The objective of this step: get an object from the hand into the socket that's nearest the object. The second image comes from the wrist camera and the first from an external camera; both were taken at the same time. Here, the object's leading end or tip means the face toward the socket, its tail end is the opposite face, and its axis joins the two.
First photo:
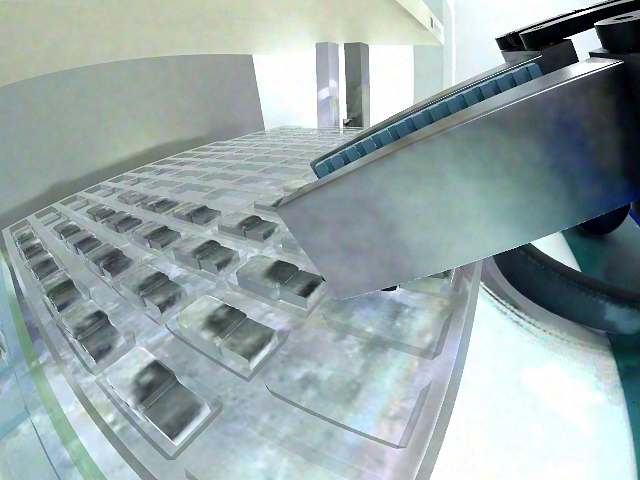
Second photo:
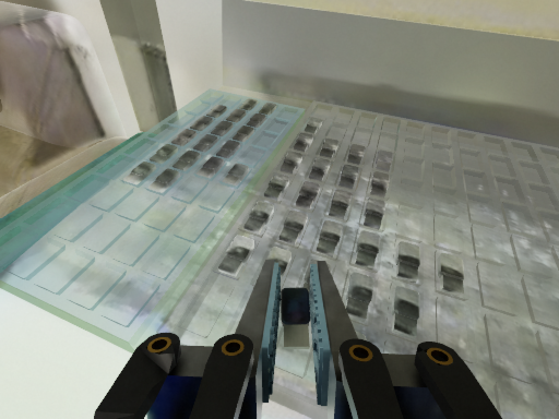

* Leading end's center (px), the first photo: (379, 274)
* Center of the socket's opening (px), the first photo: (390, 312)
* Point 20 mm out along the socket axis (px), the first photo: (396, 251)
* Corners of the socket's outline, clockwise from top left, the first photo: (349, 279), (454, 306), (440, 353), (319, 315)
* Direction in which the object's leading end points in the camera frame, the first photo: [-0.05, 0.83, 0.56]
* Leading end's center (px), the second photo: (295, 319)
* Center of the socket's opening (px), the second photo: (296, 338)
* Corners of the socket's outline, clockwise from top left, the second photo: (289, 304), (322, 316), (305, 379), (267, 363)
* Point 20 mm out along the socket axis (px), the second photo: (300, 321)
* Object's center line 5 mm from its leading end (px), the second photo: (295, 315)
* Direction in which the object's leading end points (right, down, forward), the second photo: [0.04, 0.64, 0.77]
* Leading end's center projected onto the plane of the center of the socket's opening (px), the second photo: (293, 331)
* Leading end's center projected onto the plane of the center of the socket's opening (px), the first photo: (376, 315)
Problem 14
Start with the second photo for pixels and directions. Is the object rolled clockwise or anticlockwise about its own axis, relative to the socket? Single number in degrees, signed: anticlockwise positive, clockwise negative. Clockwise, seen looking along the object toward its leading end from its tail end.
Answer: 20.4
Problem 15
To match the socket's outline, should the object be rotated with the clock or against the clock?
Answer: with
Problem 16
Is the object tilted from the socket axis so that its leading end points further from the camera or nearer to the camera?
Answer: Further
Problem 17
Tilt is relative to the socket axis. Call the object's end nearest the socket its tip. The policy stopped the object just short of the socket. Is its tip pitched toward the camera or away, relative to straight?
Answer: Its tip is pitched away from the camera.
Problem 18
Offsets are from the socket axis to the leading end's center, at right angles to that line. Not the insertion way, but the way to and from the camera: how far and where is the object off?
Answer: 3.4 mm too far from the camera
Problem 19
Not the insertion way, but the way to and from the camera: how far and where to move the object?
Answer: 3.4 mm closer to the camera
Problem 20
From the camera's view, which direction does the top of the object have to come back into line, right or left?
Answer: Right
